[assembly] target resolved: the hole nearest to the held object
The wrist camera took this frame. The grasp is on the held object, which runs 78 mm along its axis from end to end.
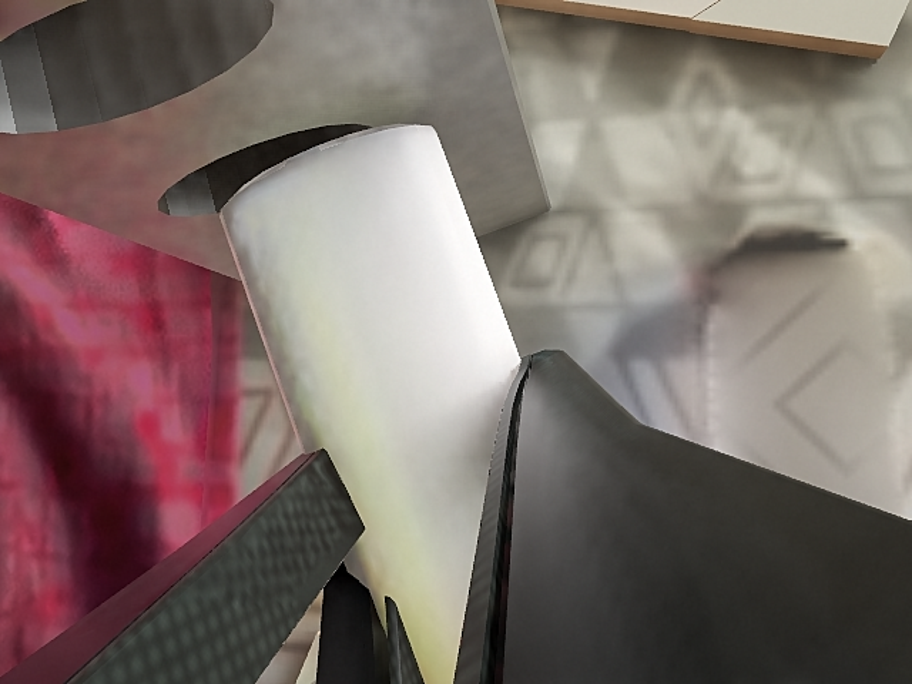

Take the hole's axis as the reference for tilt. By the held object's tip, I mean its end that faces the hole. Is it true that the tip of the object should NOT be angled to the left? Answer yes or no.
yes
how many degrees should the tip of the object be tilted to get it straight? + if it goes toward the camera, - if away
-5°
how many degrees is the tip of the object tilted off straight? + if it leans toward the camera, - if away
+5°
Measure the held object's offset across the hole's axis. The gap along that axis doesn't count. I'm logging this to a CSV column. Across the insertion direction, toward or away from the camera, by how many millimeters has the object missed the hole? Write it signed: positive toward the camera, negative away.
4
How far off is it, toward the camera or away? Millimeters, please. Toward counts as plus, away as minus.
+4 mm
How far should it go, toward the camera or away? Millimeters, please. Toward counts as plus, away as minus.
-4 mm
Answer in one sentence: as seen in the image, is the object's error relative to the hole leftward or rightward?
Its error is rightward.
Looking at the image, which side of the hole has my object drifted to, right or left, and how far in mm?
Right, 6 mm
